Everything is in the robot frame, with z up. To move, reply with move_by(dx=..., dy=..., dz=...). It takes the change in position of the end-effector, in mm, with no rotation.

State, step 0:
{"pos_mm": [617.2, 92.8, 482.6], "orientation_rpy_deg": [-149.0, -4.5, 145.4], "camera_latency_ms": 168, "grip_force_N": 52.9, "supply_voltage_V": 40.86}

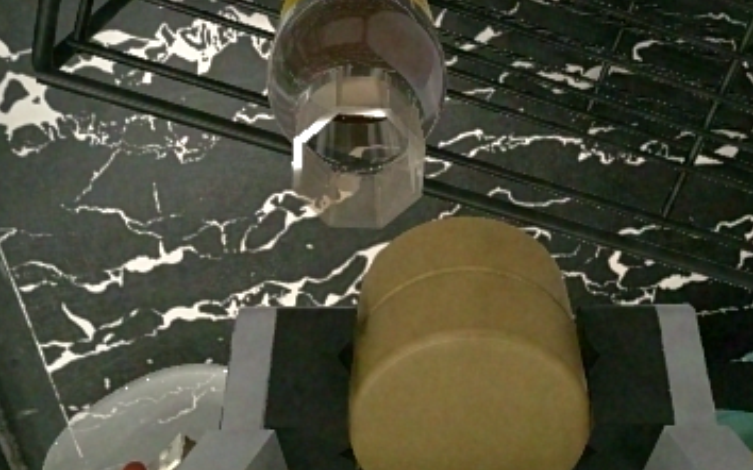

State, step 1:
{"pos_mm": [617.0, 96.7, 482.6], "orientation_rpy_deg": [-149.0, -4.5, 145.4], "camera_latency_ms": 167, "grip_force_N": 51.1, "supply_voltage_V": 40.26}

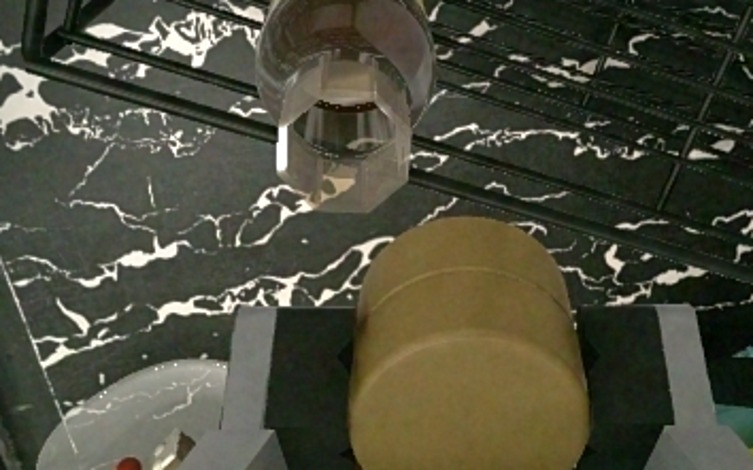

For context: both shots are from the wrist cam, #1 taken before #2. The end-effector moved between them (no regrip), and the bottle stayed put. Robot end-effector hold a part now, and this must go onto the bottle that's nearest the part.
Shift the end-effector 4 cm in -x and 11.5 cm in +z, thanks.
move_by(dx=-40.0, dy=0.0, dz=115.0)
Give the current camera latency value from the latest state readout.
167 ms
